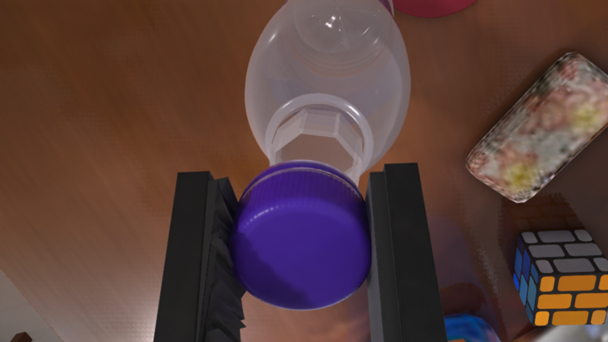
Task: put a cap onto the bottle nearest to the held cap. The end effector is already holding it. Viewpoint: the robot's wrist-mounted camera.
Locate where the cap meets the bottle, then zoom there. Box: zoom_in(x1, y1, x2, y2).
zoom_in(230, 110, 440, 320)
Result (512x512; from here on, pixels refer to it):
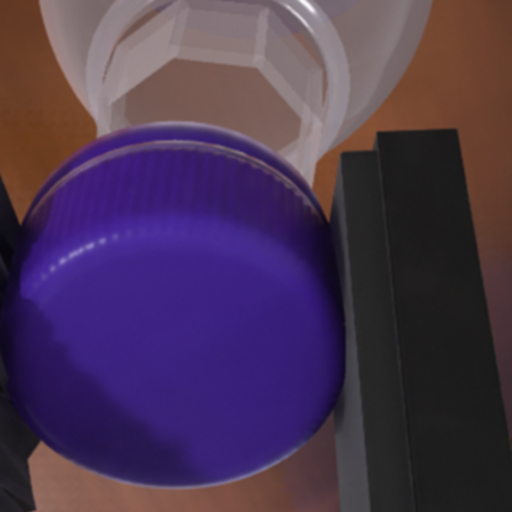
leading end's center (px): (175, 256)
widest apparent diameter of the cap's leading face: 312 px
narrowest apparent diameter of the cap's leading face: 255 px
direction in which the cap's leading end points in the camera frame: [0.00, -0.50, 0.87]
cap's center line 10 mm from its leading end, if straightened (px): (164, 320)
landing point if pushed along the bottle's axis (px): (188, 180)
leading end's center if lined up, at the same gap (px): (195, 224)
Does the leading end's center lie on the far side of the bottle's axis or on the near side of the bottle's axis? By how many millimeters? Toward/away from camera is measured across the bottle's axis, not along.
4 mm to the far side
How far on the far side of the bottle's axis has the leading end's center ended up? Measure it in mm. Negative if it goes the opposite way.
4
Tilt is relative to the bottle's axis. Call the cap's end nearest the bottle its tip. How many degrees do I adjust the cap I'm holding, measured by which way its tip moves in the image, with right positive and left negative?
5.2°
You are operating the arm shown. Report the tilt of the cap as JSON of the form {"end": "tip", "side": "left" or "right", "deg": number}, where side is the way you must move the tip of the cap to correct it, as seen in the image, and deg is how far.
{"end": "tip", "side": "right", "deg": 5.2}
